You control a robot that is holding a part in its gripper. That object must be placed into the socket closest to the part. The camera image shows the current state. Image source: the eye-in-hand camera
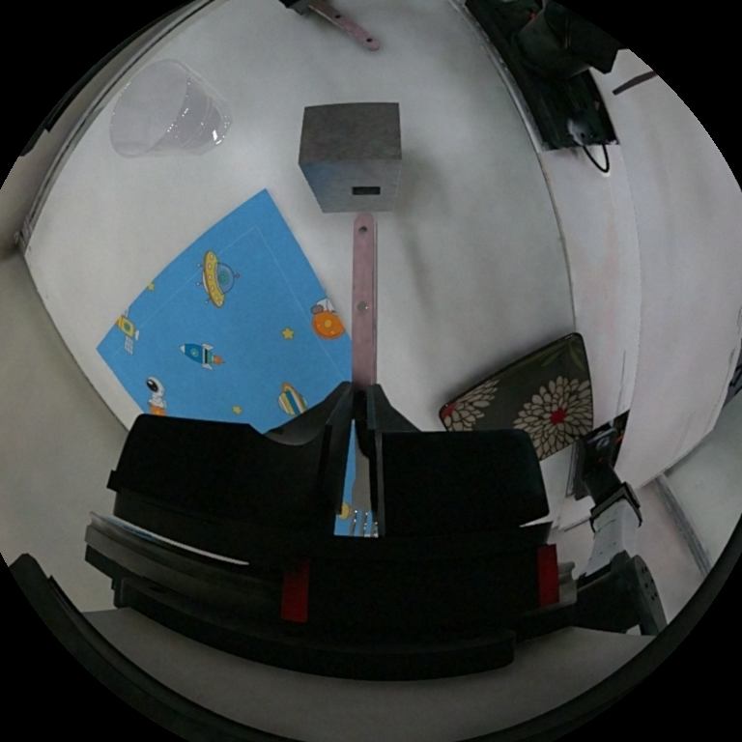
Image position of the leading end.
(365, 216)

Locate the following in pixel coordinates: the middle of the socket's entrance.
(365, 190)

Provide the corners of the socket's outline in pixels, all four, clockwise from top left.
(350, 186), (380, 186), (380, 194), (352, 195)

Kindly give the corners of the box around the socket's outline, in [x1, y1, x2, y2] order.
[350, 186, 380, 195]

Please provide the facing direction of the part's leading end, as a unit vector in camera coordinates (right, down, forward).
[0.00, -1.00, 0.04]

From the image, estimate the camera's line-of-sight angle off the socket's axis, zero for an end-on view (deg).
64 degrees

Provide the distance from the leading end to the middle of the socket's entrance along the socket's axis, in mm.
15.9 mm

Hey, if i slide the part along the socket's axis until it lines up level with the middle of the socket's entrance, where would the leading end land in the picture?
(365, 193)

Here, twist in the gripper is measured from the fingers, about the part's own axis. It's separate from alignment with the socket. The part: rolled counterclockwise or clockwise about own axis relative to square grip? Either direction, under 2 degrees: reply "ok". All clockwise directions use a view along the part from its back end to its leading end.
Counterclockwise

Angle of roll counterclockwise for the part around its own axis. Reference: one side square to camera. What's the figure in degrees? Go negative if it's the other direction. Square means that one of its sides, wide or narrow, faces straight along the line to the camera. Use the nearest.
25

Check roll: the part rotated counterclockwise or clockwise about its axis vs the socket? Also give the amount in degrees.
Counterclockwise, 23 degrees

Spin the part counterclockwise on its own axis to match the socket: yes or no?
No

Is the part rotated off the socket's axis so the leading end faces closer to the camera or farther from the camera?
Farther
